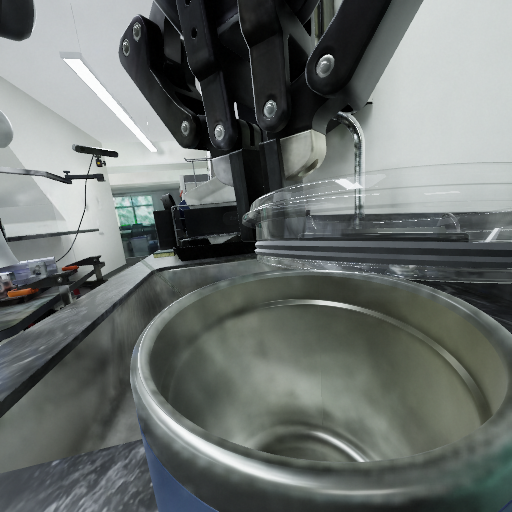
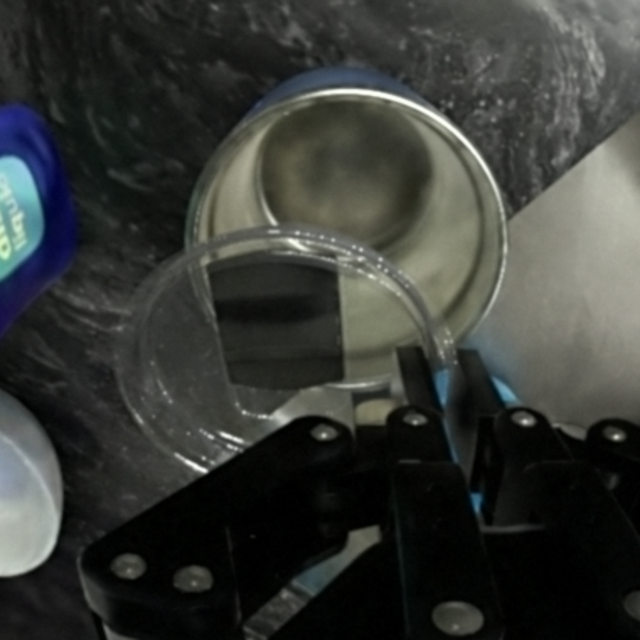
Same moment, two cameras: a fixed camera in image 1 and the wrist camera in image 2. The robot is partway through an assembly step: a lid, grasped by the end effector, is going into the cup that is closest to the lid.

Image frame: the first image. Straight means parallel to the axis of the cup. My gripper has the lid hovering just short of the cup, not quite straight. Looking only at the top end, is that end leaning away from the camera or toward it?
Away from the camera.

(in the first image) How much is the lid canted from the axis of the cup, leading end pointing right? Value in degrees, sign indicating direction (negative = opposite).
-3

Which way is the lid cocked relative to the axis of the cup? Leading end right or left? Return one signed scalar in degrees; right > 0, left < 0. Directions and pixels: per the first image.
-3

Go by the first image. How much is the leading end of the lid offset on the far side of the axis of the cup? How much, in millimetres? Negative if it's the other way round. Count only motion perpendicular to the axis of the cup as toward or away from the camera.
21.5

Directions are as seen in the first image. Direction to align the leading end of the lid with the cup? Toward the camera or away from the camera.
toward
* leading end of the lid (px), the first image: (372, 263)
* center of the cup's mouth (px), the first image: (299, 306)
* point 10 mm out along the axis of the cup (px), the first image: (297, 273)
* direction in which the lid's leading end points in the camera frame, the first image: [-0.02, 1.00, 0.05]
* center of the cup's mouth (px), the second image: (348, 253)
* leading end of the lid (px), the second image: (286, 350)
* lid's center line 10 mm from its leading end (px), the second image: (284, 374)
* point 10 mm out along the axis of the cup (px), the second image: (349, 266)
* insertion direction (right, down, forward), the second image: [0.01, -0.47, 0.88]
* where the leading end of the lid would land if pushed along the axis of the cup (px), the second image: (288, 338)
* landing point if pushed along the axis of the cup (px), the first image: (372, 284)

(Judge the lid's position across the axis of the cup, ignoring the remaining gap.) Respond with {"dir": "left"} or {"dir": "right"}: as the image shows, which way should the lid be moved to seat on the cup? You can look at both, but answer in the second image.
{"dir": "right"}

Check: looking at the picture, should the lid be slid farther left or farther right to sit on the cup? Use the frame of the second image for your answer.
Farther right
